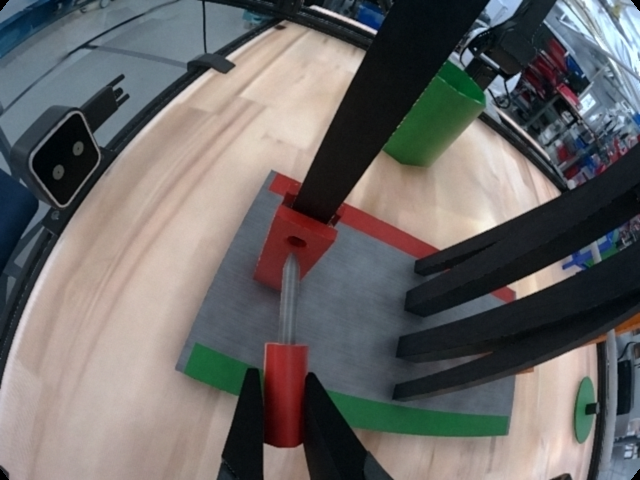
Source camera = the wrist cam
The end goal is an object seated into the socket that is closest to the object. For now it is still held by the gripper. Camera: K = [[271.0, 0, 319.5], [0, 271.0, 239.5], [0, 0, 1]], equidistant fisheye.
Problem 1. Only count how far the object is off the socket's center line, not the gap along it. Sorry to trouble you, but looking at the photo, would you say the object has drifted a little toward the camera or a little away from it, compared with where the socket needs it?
away

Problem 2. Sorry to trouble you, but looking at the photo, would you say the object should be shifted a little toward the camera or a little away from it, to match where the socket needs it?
toward

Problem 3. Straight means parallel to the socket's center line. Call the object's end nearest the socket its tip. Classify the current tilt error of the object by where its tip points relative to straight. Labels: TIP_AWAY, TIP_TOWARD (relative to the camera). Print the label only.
TIP_TOWARD

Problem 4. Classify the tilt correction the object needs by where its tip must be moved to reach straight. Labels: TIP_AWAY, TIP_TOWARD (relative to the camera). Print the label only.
TIP_AWAY

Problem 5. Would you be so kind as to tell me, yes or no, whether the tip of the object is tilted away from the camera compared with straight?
No

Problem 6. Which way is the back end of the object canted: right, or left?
It's canted right.
